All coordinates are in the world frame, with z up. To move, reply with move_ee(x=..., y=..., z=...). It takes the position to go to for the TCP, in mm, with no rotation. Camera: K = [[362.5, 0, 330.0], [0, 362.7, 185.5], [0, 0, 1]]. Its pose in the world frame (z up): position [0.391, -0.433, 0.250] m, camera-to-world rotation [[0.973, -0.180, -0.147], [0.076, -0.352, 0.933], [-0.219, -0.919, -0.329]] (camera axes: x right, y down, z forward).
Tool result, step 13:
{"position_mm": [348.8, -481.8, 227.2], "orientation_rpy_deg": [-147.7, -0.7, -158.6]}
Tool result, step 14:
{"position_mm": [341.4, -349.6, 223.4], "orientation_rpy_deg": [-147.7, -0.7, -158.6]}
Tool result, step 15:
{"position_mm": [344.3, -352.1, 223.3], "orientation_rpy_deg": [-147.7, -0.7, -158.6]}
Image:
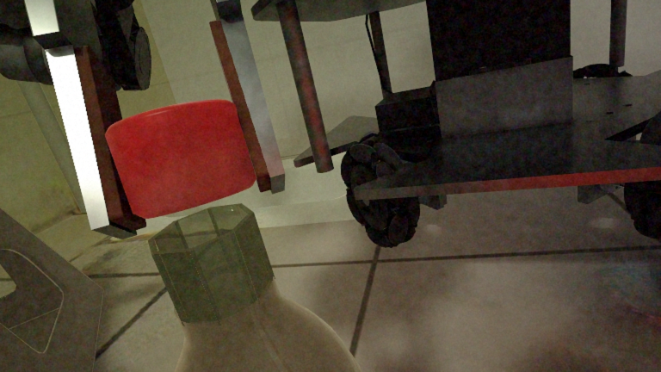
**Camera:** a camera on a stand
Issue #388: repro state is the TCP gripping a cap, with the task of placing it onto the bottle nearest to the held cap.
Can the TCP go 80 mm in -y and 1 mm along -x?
move_ee(x=343.3, y=-432.1, z=223.3)

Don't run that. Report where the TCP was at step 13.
[348.8, -481.8, 227.2]
